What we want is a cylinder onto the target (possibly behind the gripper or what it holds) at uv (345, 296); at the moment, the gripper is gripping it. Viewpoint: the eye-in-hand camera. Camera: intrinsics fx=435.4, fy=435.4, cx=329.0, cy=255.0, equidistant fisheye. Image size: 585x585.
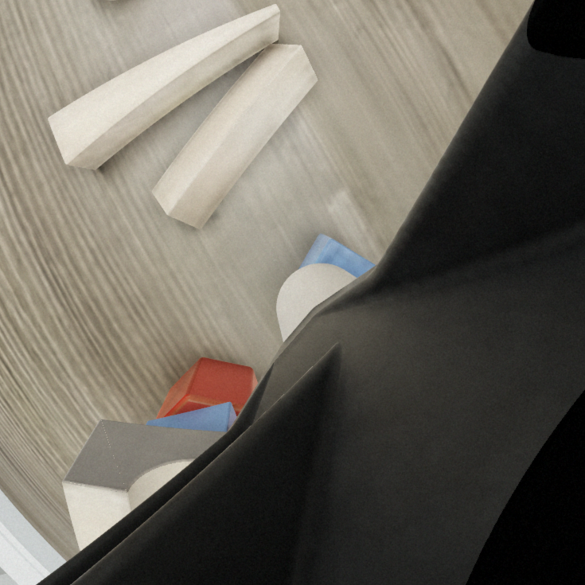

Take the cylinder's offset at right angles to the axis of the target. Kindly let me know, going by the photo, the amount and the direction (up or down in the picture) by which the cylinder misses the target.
Down, 3 mm
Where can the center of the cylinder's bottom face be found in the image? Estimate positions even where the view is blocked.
(320, 306)
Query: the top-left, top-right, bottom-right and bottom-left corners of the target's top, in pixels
(330, 237), (402, 281), (359, 351), (286, 311)
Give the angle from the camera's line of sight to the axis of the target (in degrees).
16°
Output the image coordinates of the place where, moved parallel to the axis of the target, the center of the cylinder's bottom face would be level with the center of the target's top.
(319, 305)
